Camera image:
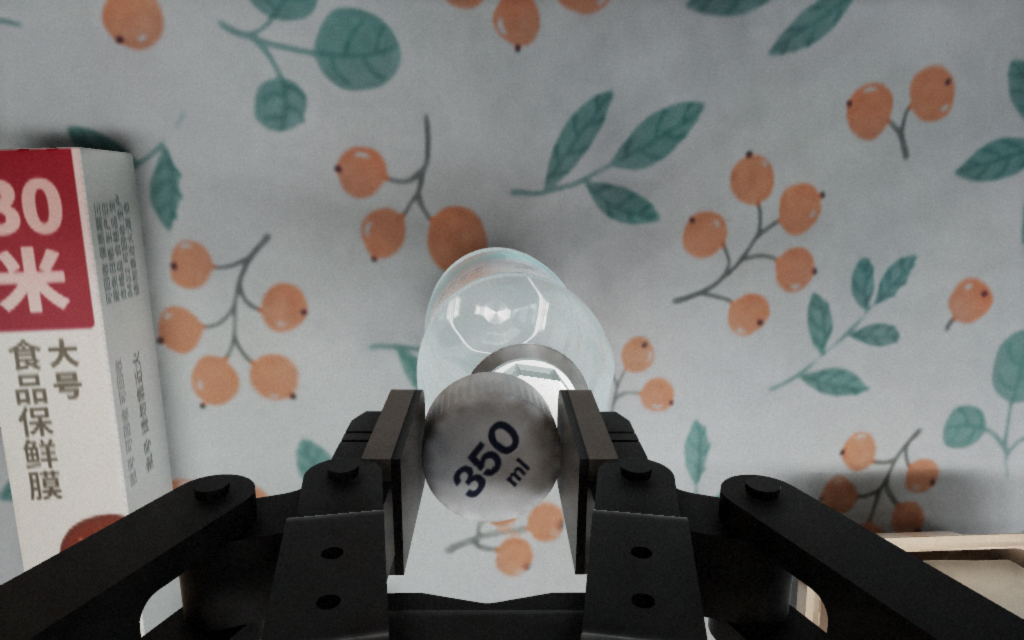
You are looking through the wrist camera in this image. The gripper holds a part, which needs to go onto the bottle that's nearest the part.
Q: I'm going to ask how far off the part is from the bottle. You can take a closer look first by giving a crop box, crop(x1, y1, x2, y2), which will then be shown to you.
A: crop(360, 320, 670, 630)
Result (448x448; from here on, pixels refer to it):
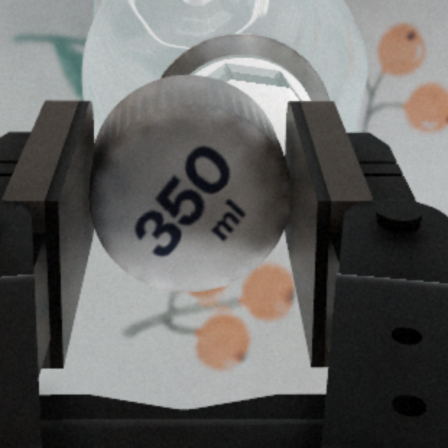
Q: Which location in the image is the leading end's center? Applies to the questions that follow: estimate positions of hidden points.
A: [186, 163]
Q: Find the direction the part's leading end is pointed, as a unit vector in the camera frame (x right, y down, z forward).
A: [-0.09, -0.25, 0.96]
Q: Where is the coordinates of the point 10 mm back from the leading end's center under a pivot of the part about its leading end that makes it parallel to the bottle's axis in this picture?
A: [189, 186]
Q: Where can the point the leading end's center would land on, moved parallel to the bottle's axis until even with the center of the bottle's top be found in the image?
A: [186, 160]
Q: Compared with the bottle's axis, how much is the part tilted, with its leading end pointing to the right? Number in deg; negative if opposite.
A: 0
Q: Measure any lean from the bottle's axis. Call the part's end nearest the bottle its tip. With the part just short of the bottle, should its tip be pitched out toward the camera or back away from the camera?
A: Back away from the camera
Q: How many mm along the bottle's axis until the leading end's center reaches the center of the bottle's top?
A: 2 mm
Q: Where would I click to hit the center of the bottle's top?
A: [248, 152]
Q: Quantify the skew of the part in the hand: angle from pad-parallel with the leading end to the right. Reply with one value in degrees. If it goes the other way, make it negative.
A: -4
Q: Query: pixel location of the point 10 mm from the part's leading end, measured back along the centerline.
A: [190, 190]
